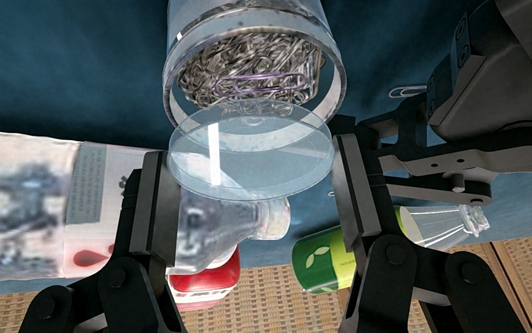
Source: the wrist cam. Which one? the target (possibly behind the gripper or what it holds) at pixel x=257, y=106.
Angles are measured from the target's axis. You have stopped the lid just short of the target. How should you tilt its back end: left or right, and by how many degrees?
Right, 3°

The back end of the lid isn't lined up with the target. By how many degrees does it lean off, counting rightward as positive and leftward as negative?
-3°

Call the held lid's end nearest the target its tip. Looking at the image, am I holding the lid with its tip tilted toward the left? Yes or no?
No

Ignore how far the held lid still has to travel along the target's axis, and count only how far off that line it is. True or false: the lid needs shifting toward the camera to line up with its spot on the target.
True

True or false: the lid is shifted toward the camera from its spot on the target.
False

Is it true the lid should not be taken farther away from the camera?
Yes

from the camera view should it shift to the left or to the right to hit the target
to the right

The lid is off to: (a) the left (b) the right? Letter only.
a
